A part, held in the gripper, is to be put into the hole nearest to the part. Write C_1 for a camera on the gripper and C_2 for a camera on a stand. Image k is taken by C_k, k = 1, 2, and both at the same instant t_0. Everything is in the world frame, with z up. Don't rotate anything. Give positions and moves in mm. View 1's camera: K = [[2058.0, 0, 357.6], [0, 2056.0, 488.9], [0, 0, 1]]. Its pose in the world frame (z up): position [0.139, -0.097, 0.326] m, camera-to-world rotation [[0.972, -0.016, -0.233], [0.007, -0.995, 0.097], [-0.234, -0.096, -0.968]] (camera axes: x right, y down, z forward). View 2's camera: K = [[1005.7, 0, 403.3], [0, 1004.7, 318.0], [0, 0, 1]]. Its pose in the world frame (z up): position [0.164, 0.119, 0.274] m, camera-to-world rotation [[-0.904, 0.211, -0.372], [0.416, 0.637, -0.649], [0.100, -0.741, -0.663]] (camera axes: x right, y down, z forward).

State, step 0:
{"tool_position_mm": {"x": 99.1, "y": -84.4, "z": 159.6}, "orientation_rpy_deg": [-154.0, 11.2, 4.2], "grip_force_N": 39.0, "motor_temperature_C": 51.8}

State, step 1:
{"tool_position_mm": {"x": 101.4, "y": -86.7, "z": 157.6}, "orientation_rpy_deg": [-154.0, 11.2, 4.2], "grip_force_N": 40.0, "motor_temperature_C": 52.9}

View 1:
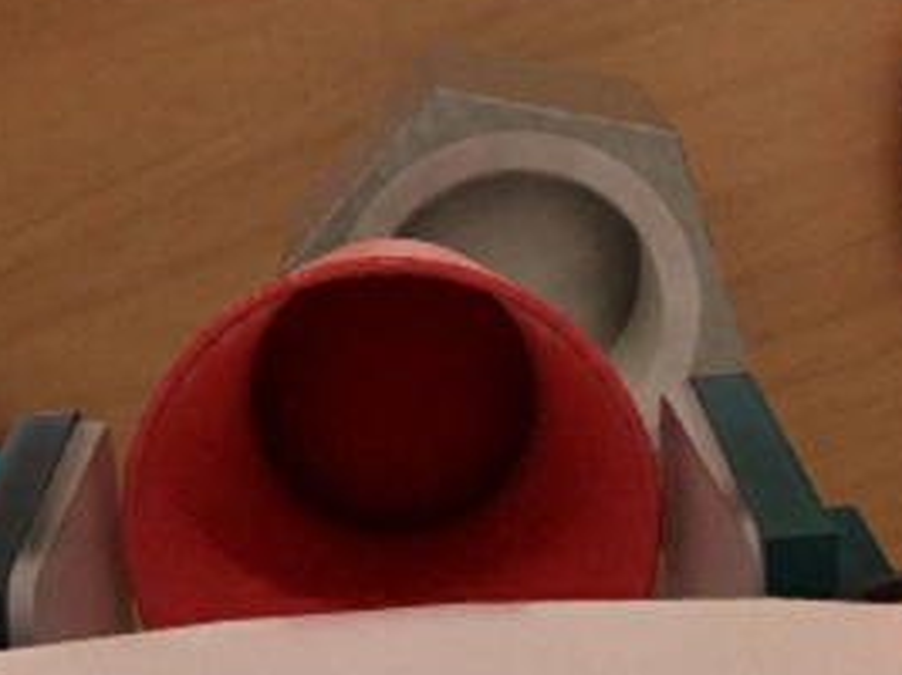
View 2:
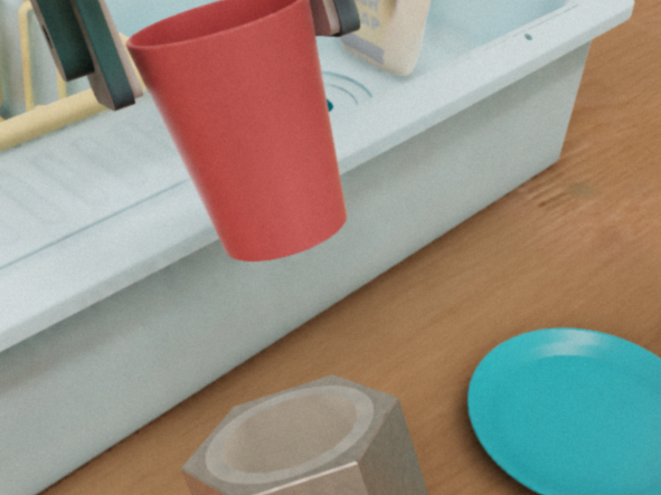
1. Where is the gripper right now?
{"x": 101.4, "y": -86.7, "z": 157.6}
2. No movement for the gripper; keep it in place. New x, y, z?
{"x": 101.4, "y": -86.7, "z": 157.6}
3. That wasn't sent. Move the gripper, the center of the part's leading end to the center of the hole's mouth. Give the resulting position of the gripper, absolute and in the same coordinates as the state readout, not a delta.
{"x": 105.2, "y": -69.5, "z": 103.8}
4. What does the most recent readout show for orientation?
[-154.0, 11.2, 4.2]
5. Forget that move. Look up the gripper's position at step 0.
{"x": 99.1, "y": -84.4, "z": 159.6}
